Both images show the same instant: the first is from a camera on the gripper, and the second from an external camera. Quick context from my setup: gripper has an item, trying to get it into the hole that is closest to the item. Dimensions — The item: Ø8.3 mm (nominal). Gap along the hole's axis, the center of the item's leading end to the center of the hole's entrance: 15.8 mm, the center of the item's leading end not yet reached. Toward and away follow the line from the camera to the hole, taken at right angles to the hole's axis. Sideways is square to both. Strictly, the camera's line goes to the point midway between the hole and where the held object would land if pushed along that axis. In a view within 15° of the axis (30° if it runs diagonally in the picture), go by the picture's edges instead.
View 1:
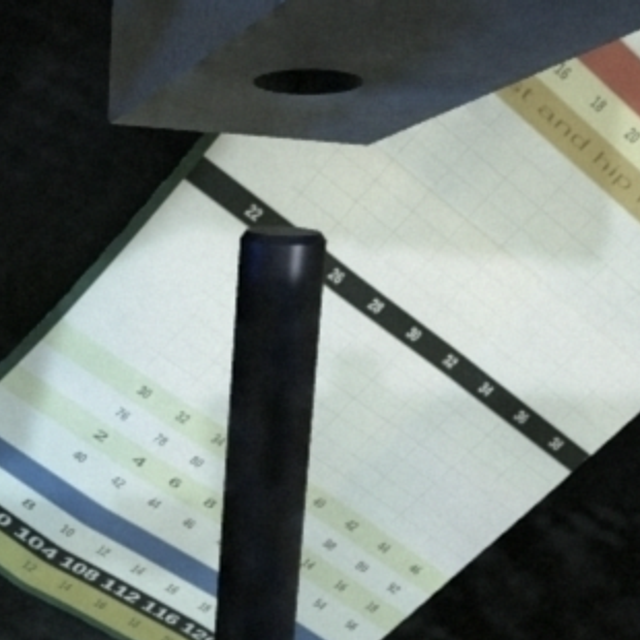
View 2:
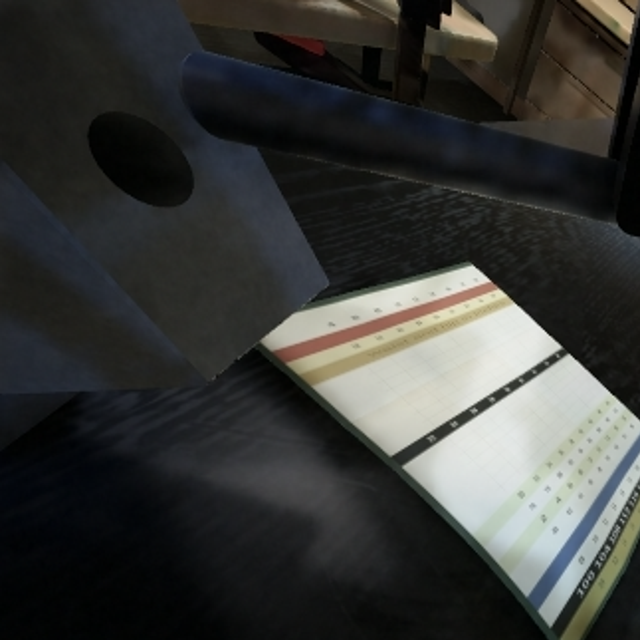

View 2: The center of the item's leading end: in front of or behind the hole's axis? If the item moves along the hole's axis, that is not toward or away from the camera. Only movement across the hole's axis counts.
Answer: in front
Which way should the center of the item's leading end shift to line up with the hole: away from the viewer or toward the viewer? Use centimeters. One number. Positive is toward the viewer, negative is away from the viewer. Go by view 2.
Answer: -0.55
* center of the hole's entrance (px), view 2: [146, 162]
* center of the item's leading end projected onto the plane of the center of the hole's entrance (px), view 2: [51, 95]
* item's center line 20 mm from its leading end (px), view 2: [410, 144]
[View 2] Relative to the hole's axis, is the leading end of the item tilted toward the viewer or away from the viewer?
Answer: toward
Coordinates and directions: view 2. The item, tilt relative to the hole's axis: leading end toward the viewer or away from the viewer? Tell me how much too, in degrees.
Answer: 6° toward
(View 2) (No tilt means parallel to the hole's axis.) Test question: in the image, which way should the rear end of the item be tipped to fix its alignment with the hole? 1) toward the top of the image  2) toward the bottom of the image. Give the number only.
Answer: 1
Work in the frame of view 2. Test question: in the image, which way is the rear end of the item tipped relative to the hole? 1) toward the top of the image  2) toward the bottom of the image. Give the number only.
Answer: 2
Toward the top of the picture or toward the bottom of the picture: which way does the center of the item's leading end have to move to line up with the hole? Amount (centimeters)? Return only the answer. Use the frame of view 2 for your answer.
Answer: 0.67 cm down
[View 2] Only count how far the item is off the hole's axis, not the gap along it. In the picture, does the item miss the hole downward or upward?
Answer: It misses upward in the picture.
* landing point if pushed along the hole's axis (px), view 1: [292, 60]
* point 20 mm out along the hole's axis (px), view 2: [308, 160]
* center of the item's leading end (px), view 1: [283, 230]
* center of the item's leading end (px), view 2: [207, 95]
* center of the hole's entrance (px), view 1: [308, 82]
